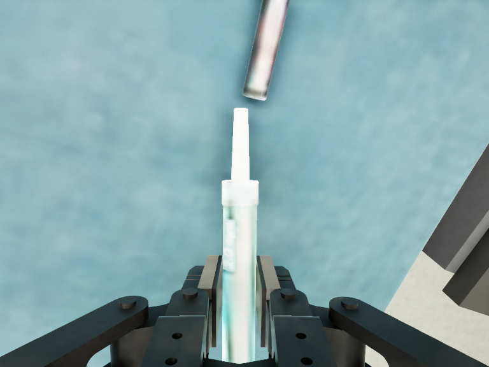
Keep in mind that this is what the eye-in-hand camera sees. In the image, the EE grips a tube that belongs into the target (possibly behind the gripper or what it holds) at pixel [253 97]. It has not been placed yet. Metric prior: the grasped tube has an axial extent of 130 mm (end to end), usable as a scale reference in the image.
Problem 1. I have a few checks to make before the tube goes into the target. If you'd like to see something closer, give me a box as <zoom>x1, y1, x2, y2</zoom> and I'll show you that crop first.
<zoom>190, 80, 290, 180</zoom>
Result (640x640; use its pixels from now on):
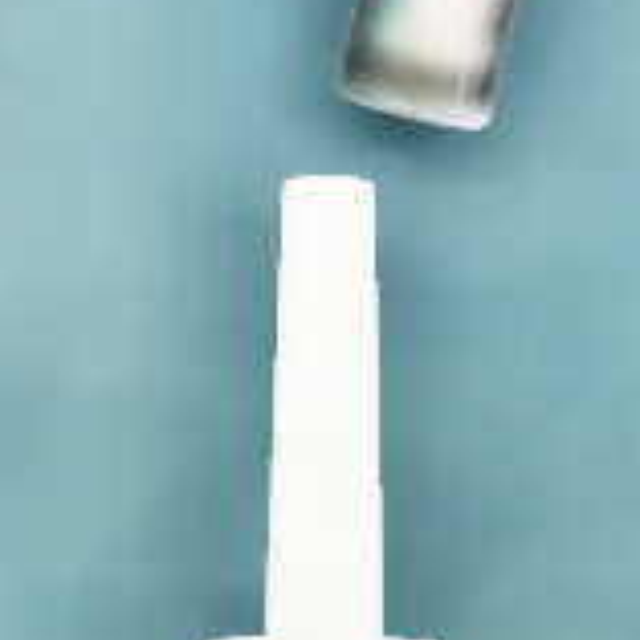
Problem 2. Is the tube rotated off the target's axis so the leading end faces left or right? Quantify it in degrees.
12 degrees left
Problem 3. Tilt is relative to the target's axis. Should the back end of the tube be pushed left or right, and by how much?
Left, 12°
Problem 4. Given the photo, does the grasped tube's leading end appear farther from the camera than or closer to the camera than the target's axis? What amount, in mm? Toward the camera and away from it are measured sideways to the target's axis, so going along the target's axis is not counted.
Can't tell exactly from this view: somewhere between 18 mm closer and 4 mm closer. I'd look again from closer, or from another side.
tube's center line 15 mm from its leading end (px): (326, 408)
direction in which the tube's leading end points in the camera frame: [0.01, -1.00, -0.07]
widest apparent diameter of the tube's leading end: 90 px
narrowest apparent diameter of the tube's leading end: 14 px
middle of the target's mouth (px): (411, 111)
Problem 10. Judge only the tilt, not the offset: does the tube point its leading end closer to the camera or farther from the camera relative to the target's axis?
farther
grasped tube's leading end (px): (328, 183)
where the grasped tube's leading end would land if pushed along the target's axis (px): (345, 108)
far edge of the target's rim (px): (411, 105)
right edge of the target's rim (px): (476, 126)
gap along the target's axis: 5 mm
